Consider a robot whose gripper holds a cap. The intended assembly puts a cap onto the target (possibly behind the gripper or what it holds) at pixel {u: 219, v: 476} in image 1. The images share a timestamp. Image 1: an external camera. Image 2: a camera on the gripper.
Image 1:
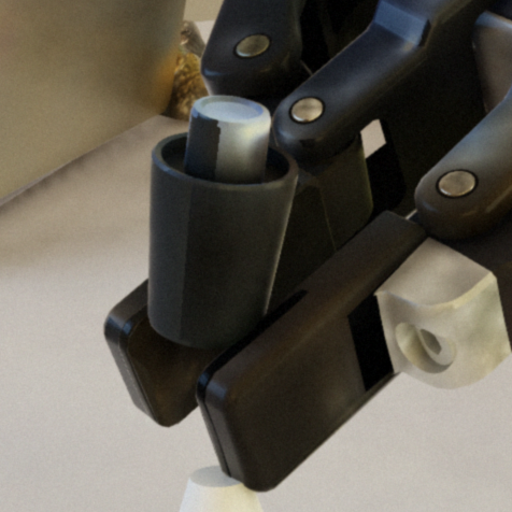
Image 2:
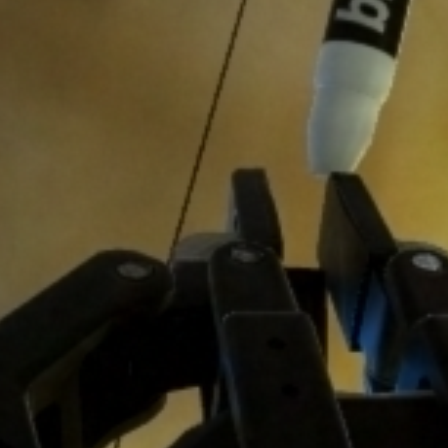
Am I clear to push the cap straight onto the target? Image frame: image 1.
Not yet. Swing the cap's back end 8° to the left and 9° away from the viewer, pivoting on its leading end. Shift the cap 3 mm toward the viewer. Then push it straight on.
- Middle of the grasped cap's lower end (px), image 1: (204, 323)
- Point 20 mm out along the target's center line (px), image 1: (214, 334)
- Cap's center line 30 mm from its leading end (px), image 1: (231, 112)
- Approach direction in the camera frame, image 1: [0.03, 0.95, 0.31]
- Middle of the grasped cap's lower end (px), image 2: (290, 267)
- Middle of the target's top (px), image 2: (327, 178)
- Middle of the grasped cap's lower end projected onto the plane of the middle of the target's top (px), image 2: (316, 174)
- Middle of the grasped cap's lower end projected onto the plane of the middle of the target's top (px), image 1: (210, 468)
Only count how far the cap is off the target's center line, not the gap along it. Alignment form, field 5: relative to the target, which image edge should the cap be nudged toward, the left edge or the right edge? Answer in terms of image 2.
Right edge
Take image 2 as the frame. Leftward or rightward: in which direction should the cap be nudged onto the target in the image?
Rightward
